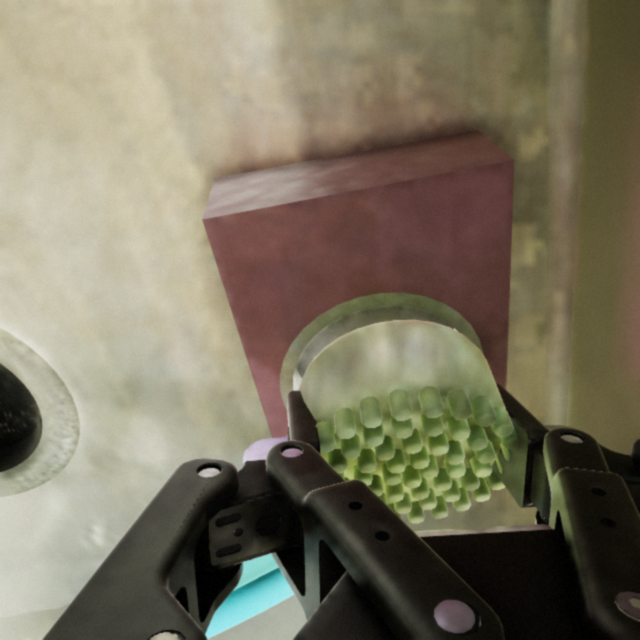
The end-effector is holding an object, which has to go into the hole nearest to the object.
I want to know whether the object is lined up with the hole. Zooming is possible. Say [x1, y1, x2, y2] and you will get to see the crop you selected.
[200, 140, 560, 500]
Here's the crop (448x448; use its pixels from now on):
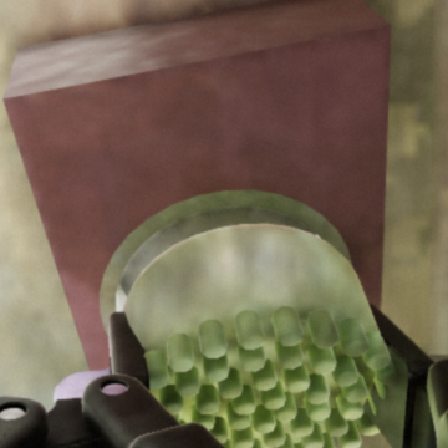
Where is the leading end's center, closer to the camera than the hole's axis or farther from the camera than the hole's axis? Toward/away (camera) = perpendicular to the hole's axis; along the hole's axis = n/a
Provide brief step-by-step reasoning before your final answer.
Leading end at (237, 299), hole at (226, 299)
Gap along the axis ≈ 10.2 mm
Pushed straight in, it lands at (231, 275)
Its miss has a component of 22.1 px closer to the camera
Scale that way ≈ 2.73 px/mm
Offset = 22.1 / 2.73 = 8.1 mm
Final answer: closer
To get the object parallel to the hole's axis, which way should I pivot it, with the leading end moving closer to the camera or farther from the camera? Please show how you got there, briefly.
If it were straight, the object would be seen about 42° from end-on
It's seen about 52° from end-on
Its back end leans 52 - 42 = 10° farther from the camera, so its leading end points closer to the camera
Final answer: farther
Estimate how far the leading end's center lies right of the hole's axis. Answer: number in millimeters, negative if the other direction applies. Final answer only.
2.9
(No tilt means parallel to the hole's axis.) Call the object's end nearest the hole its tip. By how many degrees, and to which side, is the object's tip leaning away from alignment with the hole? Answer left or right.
3 degrees, right
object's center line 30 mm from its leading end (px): (258, 400)
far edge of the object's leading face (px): (253, 359)
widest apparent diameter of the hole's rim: 223 px
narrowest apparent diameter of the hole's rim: 168 px
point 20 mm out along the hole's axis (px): (239, 349)
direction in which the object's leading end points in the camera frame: [-0.07, -0.69, 0.72]
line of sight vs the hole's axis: 42 degrees
